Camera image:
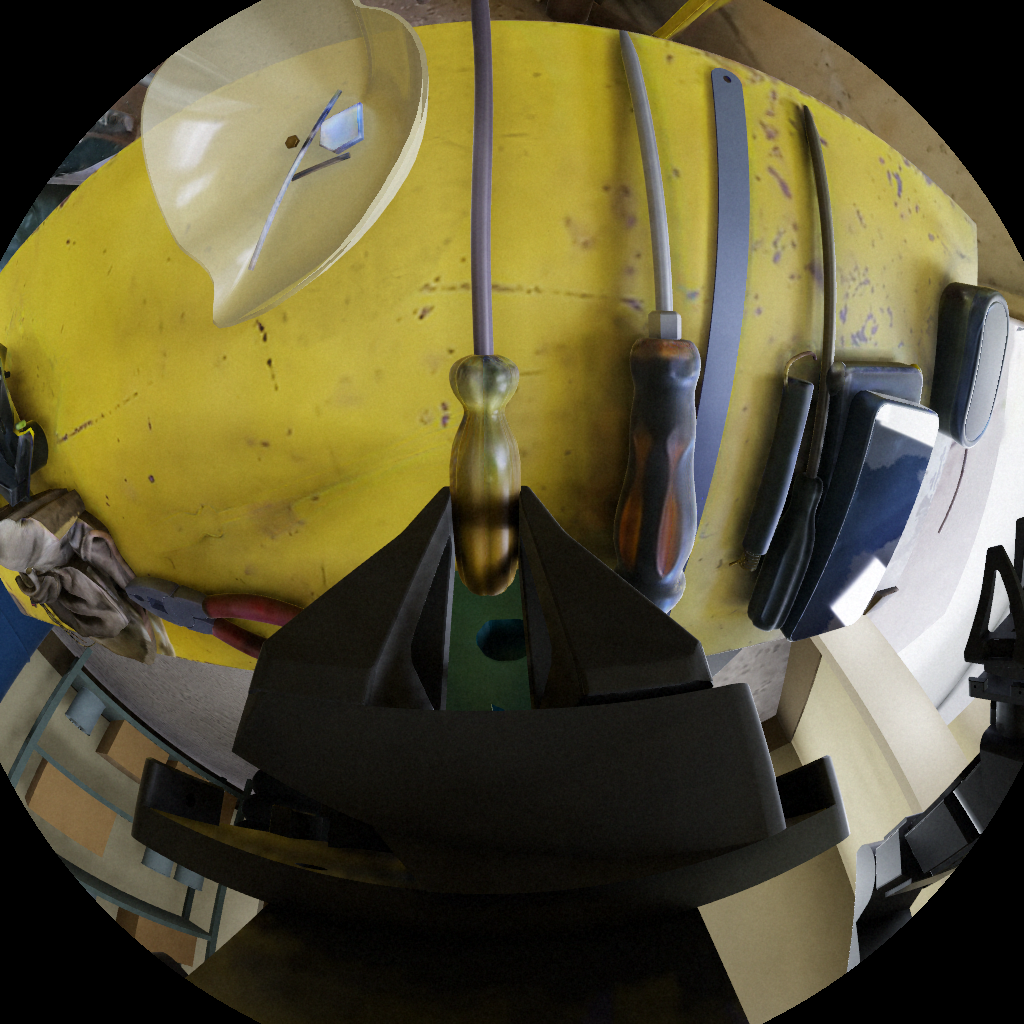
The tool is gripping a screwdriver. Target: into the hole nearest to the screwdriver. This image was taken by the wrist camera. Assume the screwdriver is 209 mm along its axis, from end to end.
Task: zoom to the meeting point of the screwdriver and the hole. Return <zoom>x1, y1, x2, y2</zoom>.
<zoom>350, 360, 740, 750</zoom>
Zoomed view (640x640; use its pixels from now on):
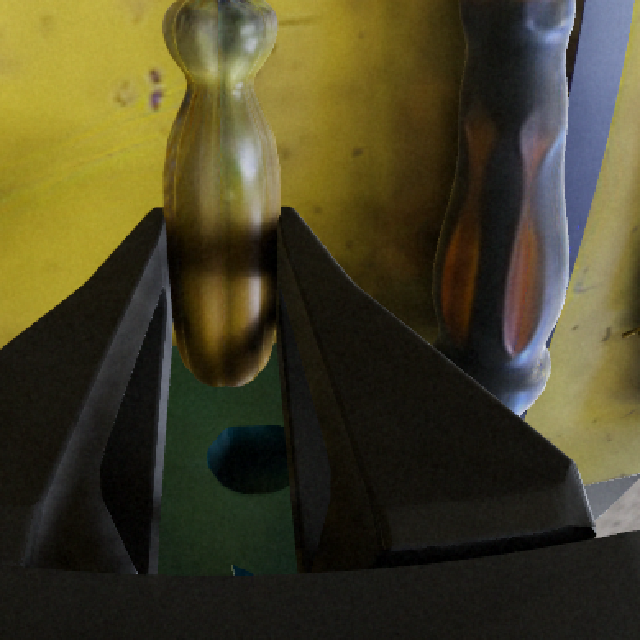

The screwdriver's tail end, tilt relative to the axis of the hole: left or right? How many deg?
0 deg

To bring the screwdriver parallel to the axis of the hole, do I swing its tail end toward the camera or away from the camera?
Toward

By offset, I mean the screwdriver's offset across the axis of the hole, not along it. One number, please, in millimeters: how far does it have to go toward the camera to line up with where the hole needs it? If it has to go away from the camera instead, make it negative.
-3.1 mm

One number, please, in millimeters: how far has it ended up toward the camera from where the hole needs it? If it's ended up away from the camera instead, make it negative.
+3.1 mm
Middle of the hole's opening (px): (256, 455)
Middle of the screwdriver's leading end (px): (226, 371)
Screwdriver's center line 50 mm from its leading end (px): (216, 123)
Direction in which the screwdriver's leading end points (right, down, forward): [0.01, 0.90, 0.44]
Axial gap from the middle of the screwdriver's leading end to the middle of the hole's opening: 29.0 mm
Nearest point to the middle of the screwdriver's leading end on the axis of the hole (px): (253, 360)
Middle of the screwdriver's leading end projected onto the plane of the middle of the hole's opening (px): (233, 466)
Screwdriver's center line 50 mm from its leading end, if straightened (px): (214, 130)
